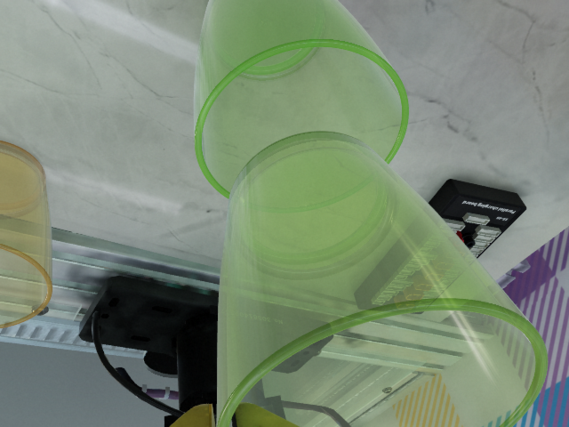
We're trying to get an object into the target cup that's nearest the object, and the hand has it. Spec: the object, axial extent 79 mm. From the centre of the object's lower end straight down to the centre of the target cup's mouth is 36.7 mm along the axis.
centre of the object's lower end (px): (308, 200)
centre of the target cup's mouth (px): (304, 139)
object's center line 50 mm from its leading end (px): (350, 316)
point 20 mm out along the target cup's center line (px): (316, 175)
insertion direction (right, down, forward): [-0.19, -0.73, 0.66]
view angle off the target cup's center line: 42°
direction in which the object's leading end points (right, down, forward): [-0.18, -0.62, 0.76]
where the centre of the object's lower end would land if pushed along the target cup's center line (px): (287, 130)
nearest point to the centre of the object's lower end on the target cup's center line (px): (327, 209)
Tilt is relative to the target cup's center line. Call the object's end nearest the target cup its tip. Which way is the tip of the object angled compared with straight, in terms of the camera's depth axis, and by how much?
Away from the camera, 9°
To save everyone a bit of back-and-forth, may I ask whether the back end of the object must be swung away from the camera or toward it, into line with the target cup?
Away
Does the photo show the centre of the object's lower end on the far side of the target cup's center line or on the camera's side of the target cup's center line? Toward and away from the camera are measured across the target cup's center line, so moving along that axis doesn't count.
camera's side
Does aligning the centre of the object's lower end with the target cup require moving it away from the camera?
yes
